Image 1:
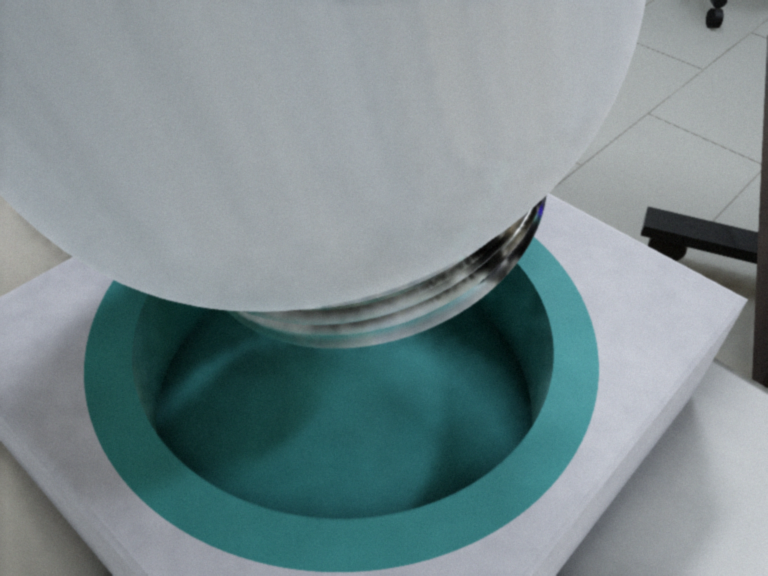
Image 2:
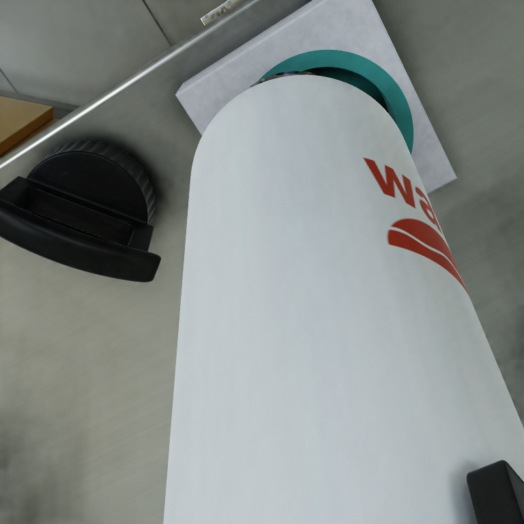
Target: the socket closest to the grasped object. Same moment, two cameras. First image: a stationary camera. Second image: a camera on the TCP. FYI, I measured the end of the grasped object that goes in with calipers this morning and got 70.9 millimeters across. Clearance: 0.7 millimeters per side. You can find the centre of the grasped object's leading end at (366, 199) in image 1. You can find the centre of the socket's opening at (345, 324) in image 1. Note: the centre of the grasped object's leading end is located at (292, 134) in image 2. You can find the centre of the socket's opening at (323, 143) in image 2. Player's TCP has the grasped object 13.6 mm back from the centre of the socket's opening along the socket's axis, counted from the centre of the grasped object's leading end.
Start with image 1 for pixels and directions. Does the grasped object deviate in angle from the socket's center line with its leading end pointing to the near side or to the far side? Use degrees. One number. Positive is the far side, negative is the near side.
7

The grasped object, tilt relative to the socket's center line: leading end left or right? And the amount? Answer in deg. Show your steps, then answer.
Leading end at (366, 199)
30 mm back along its center line: (316, 61)
If it were straight, that would be at (369, 42)
The difference has a component of 52.6 px left
At about 6.81 px/mm, that's 52.6 / 6.81 = 7.7 mm
Its back end leans asin(7.7 / 30) = 15° that way, so its leading end points right
=> 15° right

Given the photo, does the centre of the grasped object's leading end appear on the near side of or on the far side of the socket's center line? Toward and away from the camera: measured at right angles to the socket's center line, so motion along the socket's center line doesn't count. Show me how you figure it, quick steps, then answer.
Image 1: leading end at (366, 199), socket at (345, 324)
Image 2: leading end at (292, 134), socket at (323, 143)
Let g be the gap along the axis, d the offset away from image 1's camera, and s the offset to the right in image 1
s ≈ 3.4 mm
In image 1 it looks 22.1 mm out along the axis: 0.65 g + 0.76 d - 0.02 s = 22.1
In image 2 it looks -8.8 mm out along the axis: 0.28 g - 0.56 d - 0.78 s = -8.8
Solving: g = 13.4 mm, d = 17.7 mm
=> far side

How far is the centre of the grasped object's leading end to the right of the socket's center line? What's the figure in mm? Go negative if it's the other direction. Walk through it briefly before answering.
Leading end at (366, 199), socket at (345, 324)
Gap along the axis ≈ 13.6 mm
Pushed straight in, it lands at (365, 254)
Its miss has a component of 18.8 px right
Scale that way ≈ 5.46 px/mm
Offset = 18.8 / 5.46 = 3.4 mm
=> 3.4
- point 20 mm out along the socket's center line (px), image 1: (345, 239)
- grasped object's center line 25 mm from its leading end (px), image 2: (297, 164)
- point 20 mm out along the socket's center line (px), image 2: (327, 155)
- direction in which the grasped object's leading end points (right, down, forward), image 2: [-0.04, -0.67, 0.74]
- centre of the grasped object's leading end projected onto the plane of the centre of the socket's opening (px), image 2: (291, 127)

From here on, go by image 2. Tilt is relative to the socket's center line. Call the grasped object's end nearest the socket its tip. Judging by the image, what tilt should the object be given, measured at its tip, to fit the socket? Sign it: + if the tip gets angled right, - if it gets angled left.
3°
